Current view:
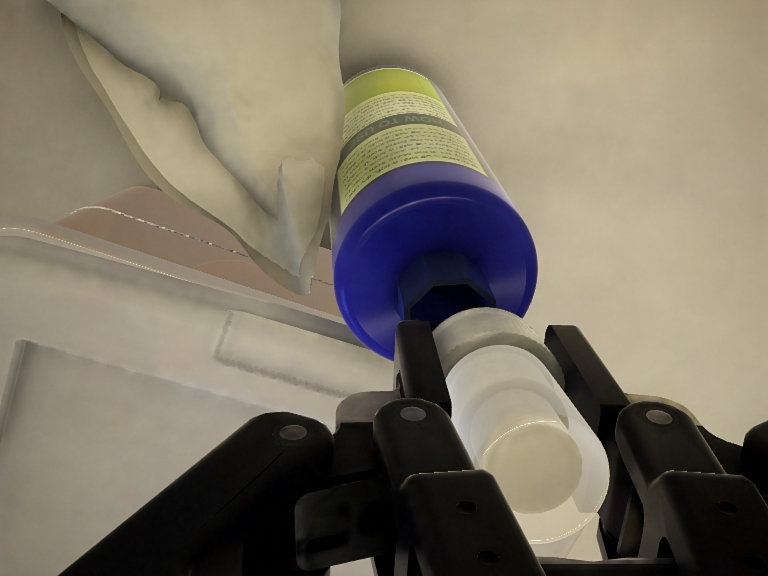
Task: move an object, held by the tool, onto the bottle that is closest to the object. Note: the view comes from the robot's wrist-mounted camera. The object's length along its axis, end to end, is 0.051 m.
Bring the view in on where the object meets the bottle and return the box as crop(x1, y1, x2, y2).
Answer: crop(298, 106, 768, 576)
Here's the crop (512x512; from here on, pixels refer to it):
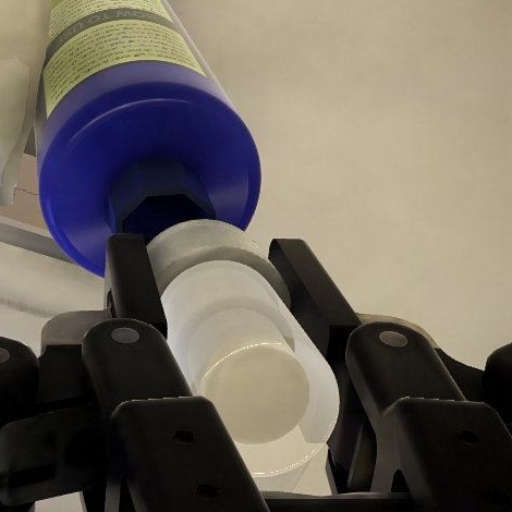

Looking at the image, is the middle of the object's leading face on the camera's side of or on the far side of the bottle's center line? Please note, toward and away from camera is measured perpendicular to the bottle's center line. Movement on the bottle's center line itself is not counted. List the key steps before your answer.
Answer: Leading end at x=200, y=287, bottle at x=165, y=233
Gap along the axis ≈ 12.8 mm
Pushed straight on, it lands at x=188, y=254
Its miss has a component of 26.7 px away from the camera
Scale that way ≈ 4.13 px/mm
Offset = 26.7 / 4.13 = 6.5 mm
Final answer: Far side

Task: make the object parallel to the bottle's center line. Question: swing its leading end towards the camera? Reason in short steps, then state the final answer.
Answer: If it were straight, the object would be seen about 35° from end-on
It's seen about 22° from end-on
Its back end leans 35 - 22 = 13° towards the camera, so its leading end points away from the camera
Final answer: Yes

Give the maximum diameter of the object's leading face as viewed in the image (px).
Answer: 142 px

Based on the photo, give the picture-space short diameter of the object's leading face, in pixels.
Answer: 132 px

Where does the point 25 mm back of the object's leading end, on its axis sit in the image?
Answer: x=226, y=337

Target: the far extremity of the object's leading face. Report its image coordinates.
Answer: x=222, y=348

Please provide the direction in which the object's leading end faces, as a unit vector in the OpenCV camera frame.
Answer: [-0.06, -0.24, 0.97]

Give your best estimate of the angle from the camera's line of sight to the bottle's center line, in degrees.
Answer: 31°

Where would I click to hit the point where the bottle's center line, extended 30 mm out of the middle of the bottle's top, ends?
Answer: x=193, y=317

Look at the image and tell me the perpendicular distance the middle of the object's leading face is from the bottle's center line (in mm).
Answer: 7.1 mm
